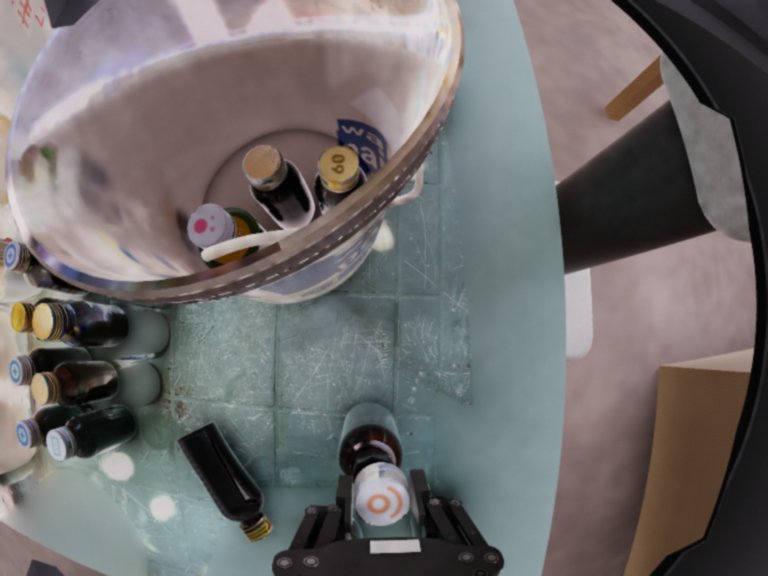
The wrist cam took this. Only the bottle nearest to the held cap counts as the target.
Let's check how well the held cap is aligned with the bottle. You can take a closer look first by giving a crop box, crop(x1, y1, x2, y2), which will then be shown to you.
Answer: crop(320, 440, 420, 540)
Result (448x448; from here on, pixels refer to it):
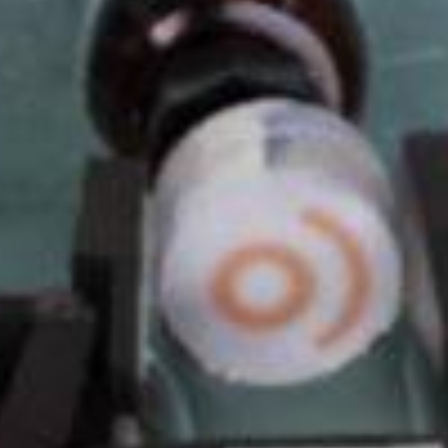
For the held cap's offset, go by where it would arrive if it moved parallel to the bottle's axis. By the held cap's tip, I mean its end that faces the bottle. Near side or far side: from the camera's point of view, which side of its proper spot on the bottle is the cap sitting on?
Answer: Far side
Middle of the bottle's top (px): (243, 164)
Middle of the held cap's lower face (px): (270, 211)
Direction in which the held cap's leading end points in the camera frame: [-0.06, 0.11, 0.99]
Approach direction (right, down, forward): [-0.06, 0.11, 0.99]
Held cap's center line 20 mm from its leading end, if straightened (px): (279, 281)
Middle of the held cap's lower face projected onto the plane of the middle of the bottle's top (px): (265, 173)
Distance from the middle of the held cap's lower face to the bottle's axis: 3.3 mm
